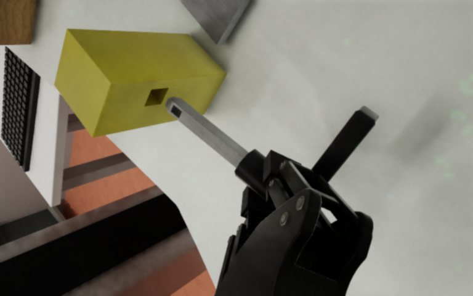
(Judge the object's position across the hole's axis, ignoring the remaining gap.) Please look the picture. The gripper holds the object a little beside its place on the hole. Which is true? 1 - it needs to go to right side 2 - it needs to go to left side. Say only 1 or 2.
2
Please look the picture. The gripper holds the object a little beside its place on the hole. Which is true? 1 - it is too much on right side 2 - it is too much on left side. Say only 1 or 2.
1
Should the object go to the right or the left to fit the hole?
It should go to the left.
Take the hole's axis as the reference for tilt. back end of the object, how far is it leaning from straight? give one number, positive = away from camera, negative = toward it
+4°
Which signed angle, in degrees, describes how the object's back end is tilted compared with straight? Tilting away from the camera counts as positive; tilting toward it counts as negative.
+4°
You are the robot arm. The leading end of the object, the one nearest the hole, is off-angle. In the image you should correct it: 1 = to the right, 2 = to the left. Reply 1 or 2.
1
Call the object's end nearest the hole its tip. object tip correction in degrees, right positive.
9
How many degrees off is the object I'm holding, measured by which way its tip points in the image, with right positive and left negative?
-9°
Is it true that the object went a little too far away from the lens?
No
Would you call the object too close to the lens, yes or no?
Yes
